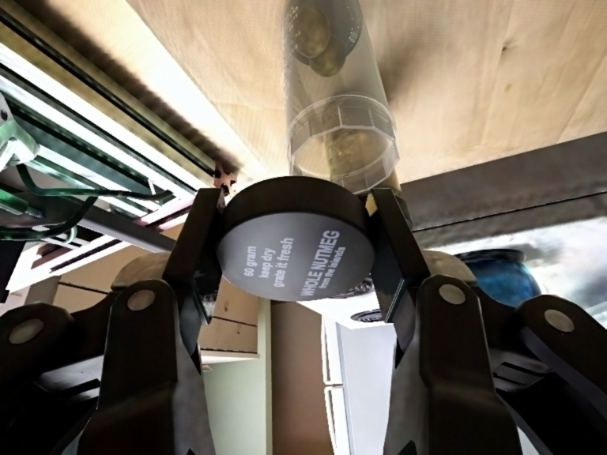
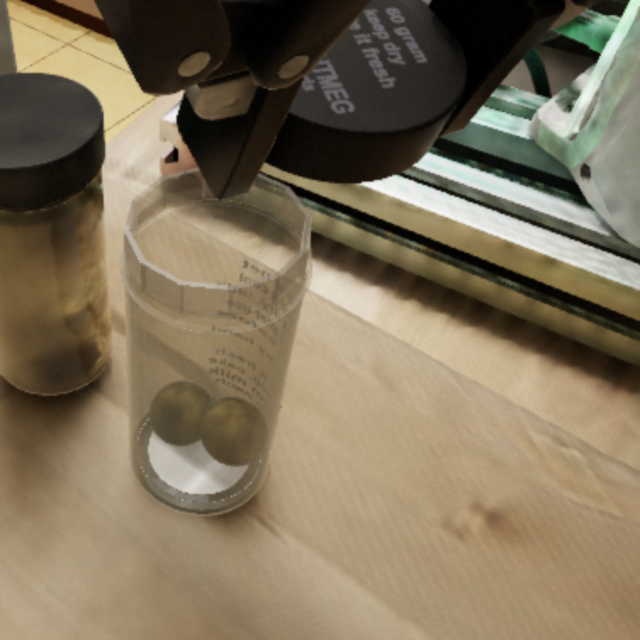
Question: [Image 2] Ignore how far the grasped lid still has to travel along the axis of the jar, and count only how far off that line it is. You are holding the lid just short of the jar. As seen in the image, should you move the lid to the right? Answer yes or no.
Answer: No
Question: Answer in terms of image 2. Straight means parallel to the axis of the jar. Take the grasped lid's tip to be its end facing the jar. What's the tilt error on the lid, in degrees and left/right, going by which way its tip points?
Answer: 10° left
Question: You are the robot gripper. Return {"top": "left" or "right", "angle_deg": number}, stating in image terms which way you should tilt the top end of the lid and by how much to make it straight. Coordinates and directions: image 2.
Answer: {"top": "left", "angle_deg": 10}
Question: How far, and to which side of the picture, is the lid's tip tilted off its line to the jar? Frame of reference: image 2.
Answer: 10° to the left
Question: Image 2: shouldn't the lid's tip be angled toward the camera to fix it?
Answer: yes
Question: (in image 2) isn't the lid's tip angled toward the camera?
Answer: no
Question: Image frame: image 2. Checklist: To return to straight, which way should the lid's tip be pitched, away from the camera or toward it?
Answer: The tip should be pitched 9° toward the camera.
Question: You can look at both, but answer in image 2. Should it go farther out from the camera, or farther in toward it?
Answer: Farther in toward the camera, 8.9 mm.
